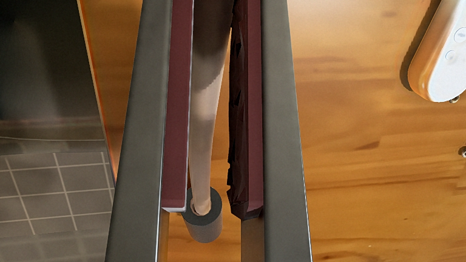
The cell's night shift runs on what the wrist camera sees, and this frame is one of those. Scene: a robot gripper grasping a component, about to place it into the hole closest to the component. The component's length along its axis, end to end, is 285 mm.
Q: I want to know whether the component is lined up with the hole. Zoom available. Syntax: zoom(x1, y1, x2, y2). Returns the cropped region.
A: zoom(150, 160, 250, 260)
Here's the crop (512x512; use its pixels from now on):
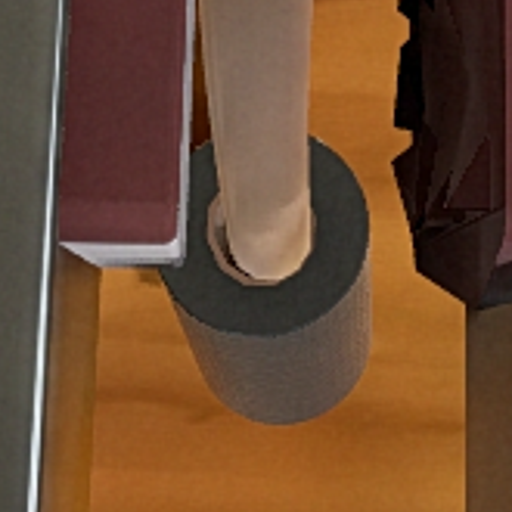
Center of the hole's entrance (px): [261, 227]
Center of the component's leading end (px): [269, 239]
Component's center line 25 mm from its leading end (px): [265, 170]
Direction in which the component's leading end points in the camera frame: [-0.06, 0.45, 0.89]
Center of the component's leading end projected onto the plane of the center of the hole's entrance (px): [281, 298]
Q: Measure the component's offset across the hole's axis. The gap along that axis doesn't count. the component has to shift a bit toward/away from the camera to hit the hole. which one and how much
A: away, 8.9 mm
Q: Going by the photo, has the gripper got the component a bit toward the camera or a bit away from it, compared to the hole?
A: A bit toward the camera, 8.9 mm.
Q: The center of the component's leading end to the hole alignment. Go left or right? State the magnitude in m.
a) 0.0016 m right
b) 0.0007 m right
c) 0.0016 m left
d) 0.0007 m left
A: d
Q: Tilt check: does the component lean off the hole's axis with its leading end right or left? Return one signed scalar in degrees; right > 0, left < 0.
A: -2
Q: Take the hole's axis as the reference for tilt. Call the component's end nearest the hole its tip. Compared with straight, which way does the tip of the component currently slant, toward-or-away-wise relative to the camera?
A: Away from the camera
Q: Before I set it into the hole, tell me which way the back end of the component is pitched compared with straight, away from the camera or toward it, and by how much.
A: Toward the camera by 2°
